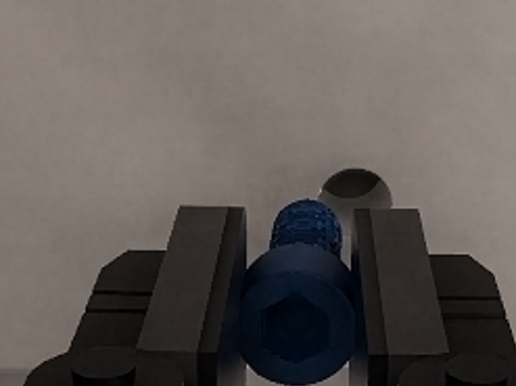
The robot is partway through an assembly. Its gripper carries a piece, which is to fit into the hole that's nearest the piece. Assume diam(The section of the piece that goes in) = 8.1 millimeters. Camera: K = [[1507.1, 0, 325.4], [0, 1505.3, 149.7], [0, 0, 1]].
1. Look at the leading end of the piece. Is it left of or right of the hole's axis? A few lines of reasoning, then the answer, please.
Leading end at (307,232), hole at (354,203)
Gap along the axis ≈ 9.8 mm
Pushed straight in, it lands at (305,203)
Its miss has a component of 49.1 px left
Scale that way ≈ 8.11 px/mm
Offset = 49.1 / 8.11 = 6.1 mm
=> left
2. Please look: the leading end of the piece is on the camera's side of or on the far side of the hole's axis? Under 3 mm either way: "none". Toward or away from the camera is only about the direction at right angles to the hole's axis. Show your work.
Leading end at (307,232), hole at (354,203)
Gap along the axis ≈ 9.8 mm
Pushed straight in, it lands at (305,203)
Its miss has a component of 5.8 px towards the camera
Scale that way ≈ 7.6 px/mm
Offset = 5.8 / 7.6 = 0.8 mm
=> none
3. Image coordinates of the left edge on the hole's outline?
(318,207)
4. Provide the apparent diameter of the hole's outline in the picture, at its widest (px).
73 px
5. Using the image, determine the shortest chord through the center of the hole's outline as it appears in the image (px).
68 px
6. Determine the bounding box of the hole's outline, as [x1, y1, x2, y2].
[319, 169, 390, 238]
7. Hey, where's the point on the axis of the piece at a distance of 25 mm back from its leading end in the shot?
(296,317)
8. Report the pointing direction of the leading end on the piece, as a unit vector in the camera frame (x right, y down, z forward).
[0.03, -0.29, 0.96]
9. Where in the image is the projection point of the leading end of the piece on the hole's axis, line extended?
(359,232)
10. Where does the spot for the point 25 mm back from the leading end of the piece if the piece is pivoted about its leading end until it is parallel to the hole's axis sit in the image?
(313,321)
